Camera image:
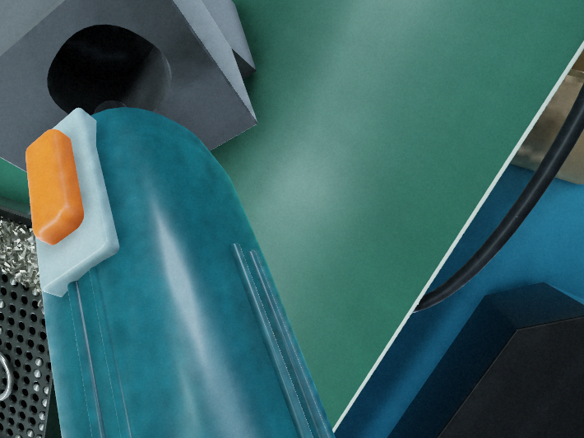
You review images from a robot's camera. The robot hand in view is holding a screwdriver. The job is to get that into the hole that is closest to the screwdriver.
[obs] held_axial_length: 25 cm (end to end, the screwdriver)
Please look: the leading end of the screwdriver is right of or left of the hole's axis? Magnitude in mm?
left, 1.1 mm

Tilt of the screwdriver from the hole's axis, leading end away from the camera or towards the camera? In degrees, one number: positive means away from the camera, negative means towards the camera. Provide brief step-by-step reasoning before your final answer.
Leading end at [111, 115]
50 mm back along its center line: [156, 284]
If it were straight, that would be at [139, 299]
The difference has a component of 10.8 px towards the camera
At about 2.09 px/mm, that's 10.8 / 2.09 = 5.2 mm
Its tail end leans asin(5.2 / 50) = 6° that way, so its leading end points away from the camera
Answer: 6

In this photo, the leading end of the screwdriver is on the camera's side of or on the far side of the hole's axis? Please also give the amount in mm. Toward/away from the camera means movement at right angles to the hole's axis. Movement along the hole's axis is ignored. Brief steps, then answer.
Leading end at [111, 115], hole at [111, 83]
Gap along the axis ≈ 2.6 mm
Pushed straight in, it lands at [110, 107]
Its miss has a component of 24.3 px away from the camera
Scale that way ≈ 3.37 px/mm
Offset = 24.3 / 3.37 = 7.2 mm
Answer: far side, 7.2 mm

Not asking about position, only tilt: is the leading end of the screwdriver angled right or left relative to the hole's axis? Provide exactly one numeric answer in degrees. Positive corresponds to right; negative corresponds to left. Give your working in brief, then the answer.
Leading end at [111, 115]
50 mm back along its center line: [156, 284]
If it were straight, that would be at [139, 299]
The difference has a component of 18.6 px right
At about 5.24 px/mm, that's 18.6 / 5.24 = 3.5 mm
Its tail end leans asin(3.5 / 50) = 4° that way, so its leading end points left
Answer: -4

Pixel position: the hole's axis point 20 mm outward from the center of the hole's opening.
[121, 147]
